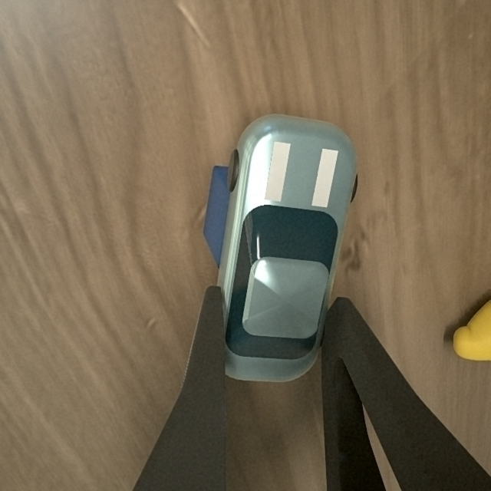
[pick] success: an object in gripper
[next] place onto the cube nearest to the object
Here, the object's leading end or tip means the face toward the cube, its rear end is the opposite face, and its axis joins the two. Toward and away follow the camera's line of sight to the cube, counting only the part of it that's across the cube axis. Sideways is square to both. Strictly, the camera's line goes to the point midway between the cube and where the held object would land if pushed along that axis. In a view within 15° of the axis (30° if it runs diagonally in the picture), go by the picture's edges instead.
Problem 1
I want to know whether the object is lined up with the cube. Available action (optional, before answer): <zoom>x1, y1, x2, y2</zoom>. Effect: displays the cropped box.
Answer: <zoom>120, 70, 410, 360</zoom>
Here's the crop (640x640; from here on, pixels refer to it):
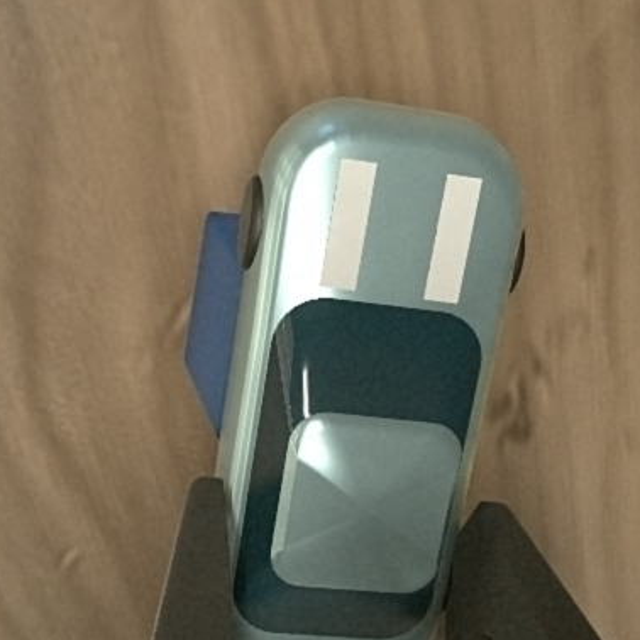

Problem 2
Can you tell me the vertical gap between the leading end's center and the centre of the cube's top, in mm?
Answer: 8.5

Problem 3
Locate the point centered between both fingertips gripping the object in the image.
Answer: (340, 512)

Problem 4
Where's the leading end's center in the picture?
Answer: (340, 396)

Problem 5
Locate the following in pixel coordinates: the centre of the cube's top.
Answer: (321, 365)

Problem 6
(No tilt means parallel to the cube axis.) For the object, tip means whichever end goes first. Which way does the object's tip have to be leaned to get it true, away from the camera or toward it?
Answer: Toward

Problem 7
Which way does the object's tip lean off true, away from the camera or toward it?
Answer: Away

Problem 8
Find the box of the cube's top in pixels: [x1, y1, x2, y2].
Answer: [214, 269, 429, 449]

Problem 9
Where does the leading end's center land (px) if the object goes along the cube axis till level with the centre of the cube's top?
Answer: (320, 366)

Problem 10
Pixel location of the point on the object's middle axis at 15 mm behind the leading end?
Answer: (367, 433)

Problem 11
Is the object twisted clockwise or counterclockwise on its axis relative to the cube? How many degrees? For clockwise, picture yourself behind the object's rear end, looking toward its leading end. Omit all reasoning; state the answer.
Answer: 1 degree clockwise

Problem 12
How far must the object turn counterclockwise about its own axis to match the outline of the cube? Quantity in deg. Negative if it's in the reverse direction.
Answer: 1

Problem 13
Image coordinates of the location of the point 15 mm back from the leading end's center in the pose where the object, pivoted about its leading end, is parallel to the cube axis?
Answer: (381, 456)

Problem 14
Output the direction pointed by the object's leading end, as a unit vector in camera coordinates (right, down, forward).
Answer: [-0.15, -0.28, 0.95]
